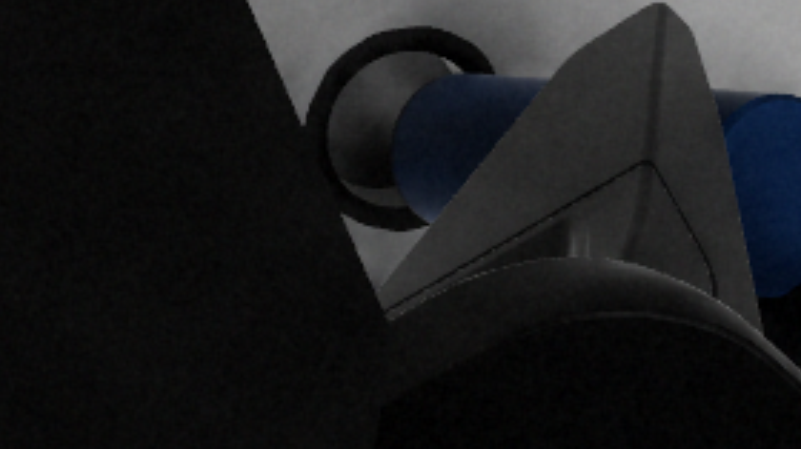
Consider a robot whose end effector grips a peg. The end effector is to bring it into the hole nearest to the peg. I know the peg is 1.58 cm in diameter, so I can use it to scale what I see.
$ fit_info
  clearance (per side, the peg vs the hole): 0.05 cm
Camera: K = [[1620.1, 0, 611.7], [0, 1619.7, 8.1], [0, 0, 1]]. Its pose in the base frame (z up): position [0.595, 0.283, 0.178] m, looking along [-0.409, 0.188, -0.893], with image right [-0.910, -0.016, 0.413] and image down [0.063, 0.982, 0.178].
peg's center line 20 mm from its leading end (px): [566, 165]
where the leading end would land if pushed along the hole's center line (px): [441, 138]

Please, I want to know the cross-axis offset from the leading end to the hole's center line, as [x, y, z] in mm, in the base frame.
[3.7, -1.1, 0.0]
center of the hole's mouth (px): [407, 131]
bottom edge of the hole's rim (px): [409, 209]

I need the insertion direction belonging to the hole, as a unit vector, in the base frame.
[0.00, 0.00, -1.00]
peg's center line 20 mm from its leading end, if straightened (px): [528, 206]
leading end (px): [456, 149]
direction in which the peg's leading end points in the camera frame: [-0.59, 0.00, 0.81]

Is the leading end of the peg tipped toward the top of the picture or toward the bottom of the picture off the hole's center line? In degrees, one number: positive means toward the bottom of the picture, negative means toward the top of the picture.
9

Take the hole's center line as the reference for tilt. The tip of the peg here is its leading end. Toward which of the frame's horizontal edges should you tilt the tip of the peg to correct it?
Toward the top edge

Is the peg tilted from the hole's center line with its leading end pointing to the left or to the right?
left

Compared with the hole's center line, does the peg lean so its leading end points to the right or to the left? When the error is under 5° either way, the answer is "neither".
left
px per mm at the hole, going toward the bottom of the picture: 9.3

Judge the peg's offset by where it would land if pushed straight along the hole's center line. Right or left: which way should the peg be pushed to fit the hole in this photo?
It should be pushed to the left.

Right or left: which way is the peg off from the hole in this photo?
It's off to the right.

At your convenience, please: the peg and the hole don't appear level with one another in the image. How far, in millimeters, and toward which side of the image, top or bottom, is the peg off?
Toward the bottom, 1.2 mm

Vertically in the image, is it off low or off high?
Low
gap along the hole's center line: 4.9 mm
